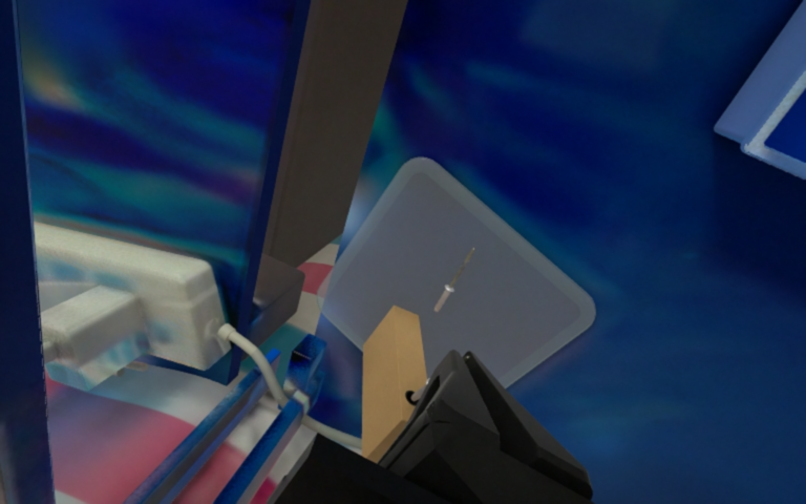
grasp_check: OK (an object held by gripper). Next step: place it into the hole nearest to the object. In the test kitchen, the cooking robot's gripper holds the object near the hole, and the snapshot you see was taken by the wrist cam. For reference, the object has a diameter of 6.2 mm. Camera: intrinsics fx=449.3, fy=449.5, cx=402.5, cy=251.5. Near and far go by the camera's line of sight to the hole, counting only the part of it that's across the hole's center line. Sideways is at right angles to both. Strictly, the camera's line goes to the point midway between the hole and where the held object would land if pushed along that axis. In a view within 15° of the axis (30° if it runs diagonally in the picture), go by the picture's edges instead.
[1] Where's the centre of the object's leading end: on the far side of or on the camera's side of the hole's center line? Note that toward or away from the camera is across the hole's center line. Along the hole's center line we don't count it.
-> Camera's side

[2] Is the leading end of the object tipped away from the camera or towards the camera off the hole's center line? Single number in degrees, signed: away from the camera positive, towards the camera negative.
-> 12
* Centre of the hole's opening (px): (412, 398)
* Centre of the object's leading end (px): (412, 398)
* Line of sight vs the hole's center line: 50°
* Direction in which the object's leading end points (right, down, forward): [-0.49, 0.59, 0.65]
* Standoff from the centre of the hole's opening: 2 mm
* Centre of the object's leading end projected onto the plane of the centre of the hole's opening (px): (410, 401)
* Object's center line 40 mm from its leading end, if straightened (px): (461, 346)
